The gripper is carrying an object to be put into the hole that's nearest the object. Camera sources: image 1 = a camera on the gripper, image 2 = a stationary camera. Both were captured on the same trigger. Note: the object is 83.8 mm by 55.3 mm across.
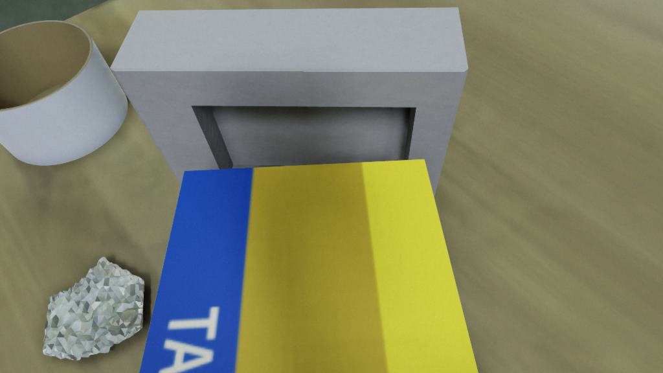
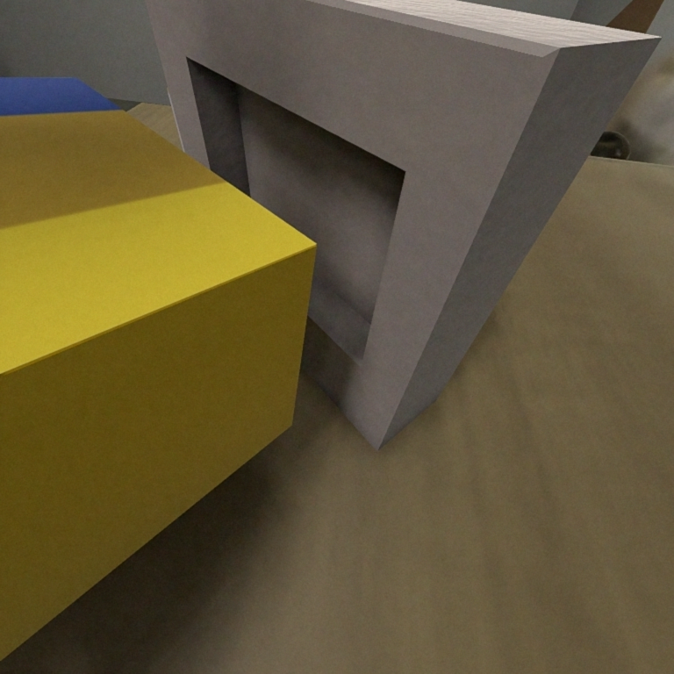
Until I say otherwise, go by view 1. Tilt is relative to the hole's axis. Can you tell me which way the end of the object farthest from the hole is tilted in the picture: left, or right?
Right
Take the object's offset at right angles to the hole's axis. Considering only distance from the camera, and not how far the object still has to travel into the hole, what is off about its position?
It is too far from the camera
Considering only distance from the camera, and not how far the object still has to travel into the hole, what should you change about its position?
Move it closer to the camera
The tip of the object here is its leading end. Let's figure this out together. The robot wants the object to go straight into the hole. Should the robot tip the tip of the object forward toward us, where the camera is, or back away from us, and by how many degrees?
Forward toward us, 6 degrees.
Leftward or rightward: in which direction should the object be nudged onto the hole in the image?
Leftward
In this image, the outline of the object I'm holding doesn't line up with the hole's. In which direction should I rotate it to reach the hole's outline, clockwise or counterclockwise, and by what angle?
Counterclockwise, 2°.
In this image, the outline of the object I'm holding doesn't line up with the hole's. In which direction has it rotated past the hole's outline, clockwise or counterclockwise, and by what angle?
Clockwise, 2°.
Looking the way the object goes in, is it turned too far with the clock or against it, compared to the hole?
With it
